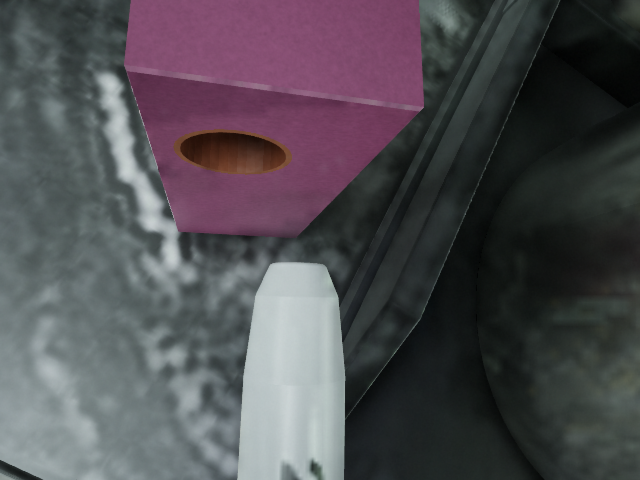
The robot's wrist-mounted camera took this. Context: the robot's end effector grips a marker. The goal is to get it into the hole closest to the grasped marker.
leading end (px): (297, 263)
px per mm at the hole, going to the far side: 1.9
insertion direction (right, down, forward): [0.00, -0.98, 0.20]
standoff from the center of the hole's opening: 0.0233 m
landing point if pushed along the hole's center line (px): (299, 149)
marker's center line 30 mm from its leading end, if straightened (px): (295, 431)
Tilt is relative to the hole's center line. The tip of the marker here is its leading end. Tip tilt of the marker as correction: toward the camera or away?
As correction, the tip should be tilted 5° away from the camera.
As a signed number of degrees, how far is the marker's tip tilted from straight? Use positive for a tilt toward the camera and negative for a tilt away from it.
+5°
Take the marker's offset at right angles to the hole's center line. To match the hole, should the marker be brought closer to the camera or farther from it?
Farther
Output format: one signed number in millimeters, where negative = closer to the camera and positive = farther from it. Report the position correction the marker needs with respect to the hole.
4.7
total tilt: 5°
